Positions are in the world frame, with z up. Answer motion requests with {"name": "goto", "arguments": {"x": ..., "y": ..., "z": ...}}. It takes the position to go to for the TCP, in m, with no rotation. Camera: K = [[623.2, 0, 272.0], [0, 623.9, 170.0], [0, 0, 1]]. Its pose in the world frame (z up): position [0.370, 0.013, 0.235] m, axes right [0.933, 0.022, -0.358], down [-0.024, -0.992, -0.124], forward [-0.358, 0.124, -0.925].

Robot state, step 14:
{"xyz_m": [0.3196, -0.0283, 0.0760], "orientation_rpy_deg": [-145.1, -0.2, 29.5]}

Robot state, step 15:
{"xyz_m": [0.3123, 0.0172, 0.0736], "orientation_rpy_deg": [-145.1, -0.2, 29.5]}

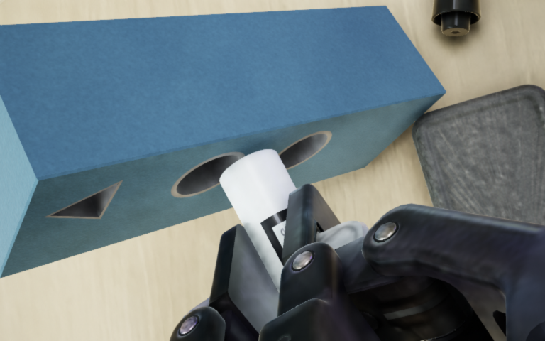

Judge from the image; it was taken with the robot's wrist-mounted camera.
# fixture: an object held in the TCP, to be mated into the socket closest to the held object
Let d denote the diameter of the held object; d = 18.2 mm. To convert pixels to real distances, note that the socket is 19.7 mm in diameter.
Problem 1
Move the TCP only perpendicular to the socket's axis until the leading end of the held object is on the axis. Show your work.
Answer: Now at [0.3123, 0.0172, 0.0736]
Move by [-0.0080, -0.0050, 0.0058]
x: 0.3123 - 0.0080 = 0.3043
y: 0.0172 - 0.0050 = 0.0122
z: 0.0736 + 0.0058 = 0.0794
=> {"name": "goto", "arguments": {"x": 0.3043, "y": 0.0122, "z": 0.0794}}
